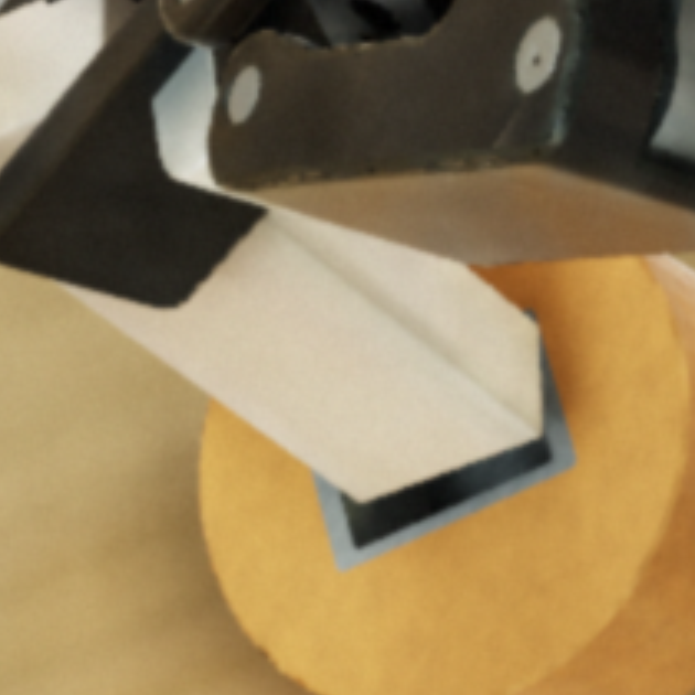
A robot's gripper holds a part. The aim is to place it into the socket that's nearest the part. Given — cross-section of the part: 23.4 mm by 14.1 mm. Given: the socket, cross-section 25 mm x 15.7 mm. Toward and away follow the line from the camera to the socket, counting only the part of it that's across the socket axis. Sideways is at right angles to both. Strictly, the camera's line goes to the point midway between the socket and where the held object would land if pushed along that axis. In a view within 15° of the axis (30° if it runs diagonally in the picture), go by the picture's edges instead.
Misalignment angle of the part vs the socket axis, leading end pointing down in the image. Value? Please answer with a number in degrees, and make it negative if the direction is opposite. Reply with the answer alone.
8
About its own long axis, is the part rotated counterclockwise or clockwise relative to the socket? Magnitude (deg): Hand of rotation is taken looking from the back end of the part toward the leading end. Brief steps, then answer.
Across its leading end, its midline runs from [358, 449] to [542, 380]
Matched to the socket, that would run from [359, 460] to [541, 370]
So it's rolled about 7° clockwise
Answer: Clockwise, 7 degrees
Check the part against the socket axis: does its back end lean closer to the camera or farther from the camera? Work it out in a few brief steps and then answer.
If it were straight, the part would be seen about 32° from end-on
It's seen about 45° from end-on
Its back end leans 45 - 32 = 13° farther from the camera, so its leading end points closer to the camera
Answer: Farther
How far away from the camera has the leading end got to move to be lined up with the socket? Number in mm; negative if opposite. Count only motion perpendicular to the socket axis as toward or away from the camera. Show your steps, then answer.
Leading end at [449, 415], socket at [435, 440]
Gap along the axis ≈ 5.8 mm
Pushed straight in, it lands at [475, 428]
Its miss has a component of 30.9 px closer to the camera
Scale that way ≈ 7.95 px/mm
Offset = 30.9 / 7.95 = 3.9 mm
Answer: 3.9
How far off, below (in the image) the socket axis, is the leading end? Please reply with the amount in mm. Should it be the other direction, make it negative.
-3.0
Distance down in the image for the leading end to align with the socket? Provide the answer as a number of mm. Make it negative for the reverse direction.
3.0
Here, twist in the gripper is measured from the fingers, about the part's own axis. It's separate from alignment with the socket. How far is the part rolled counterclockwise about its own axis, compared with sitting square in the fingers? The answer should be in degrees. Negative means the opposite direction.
-6
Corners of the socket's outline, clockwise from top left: [320, 421], [516, 329], [553, 460], [354, 551]
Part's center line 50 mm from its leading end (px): [163, 195]
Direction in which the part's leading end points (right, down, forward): [0.53, 0.41, 0.75]
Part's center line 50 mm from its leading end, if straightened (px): [202, 291]
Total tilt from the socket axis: 14 degrees
